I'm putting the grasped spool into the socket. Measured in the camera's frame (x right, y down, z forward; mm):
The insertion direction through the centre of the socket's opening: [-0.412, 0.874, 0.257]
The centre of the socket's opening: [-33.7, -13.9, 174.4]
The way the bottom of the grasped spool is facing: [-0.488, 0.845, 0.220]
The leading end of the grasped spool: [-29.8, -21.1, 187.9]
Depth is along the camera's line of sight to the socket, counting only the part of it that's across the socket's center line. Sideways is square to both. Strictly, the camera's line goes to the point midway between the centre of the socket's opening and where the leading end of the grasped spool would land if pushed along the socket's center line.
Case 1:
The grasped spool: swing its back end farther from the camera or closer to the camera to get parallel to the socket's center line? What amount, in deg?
closer, 1 degree

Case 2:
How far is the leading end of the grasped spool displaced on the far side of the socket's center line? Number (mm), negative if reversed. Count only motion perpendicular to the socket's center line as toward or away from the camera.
15

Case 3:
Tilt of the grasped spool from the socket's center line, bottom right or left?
left

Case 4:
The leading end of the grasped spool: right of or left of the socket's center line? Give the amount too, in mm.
right, 4 mm
